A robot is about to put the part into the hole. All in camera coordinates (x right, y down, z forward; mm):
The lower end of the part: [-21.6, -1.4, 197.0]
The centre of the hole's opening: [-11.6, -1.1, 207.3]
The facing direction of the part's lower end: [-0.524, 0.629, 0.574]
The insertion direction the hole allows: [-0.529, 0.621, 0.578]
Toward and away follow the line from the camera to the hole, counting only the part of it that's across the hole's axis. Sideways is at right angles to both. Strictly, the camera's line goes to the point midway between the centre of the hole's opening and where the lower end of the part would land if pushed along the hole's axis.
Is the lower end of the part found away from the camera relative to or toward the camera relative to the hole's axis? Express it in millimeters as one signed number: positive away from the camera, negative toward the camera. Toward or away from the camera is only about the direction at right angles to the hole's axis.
-11.3
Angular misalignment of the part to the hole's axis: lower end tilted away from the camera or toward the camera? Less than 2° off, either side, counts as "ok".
ok
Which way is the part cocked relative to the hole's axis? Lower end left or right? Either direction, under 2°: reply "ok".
ok
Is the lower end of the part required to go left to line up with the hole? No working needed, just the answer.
No
